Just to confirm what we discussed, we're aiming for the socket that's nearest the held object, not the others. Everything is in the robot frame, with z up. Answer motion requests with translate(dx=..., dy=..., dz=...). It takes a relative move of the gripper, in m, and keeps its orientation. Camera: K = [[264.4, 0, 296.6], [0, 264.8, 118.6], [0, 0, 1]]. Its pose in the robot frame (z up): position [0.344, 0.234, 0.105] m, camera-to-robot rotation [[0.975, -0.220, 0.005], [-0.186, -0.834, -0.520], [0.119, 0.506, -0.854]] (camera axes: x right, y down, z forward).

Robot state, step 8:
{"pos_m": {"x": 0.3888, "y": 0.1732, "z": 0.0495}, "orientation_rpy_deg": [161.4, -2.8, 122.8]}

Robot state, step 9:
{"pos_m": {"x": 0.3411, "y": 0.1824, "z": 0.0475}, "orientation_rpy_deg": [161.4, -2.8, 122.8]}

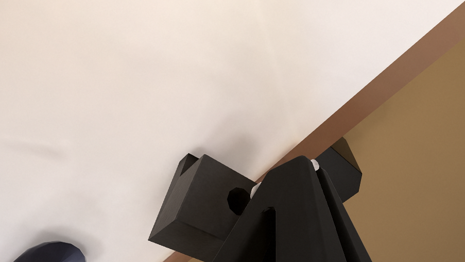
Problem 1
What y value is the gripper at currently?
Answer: 0.1824 m

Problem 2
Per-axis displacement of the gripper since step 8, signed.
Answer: {"x": -0.0477, "y": 0.0092, "z": -0.0020}

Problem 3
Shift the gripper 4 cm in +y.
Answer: translate(dx=0.0000, dy=0.0400, dz=0.0000)

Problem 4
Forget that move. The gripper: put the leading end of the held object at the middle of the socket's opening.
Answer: translate(dx=-0.0089, dy=-0.0111, dz=-0.0107)
